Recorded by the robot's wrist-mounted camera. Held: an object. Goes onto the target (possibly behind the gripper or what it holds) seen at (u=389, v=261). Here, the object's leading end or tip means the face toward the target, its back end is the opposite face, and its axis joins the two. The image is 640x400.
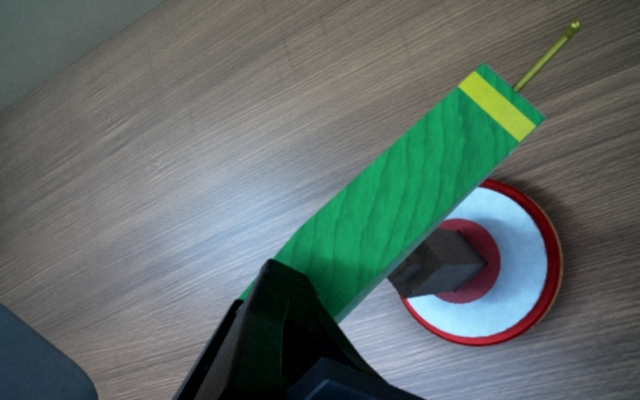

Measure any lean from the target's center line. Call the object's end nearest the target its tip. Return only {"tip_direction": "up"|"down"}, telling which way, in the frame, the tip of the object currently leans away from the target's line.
{"tip_direction": "up"}
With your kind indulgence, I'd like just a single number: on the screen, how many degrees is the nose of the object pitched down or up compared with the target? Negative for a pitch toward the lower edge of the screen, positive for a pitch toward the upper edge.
+13°
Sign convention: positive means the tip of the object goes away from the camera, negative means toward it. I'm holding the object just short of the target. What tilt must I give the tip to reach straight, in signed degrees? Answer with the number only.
-4
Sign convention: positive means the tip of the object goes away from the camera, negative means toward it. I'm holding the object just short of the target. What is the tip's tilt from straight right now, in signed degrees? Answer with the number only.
4
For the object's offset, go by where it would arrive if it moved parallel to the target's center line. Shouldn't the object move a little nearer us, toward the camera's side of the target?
Yes
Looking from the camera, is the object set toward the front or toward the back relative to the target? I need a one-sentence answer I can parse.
It is set toward the back.
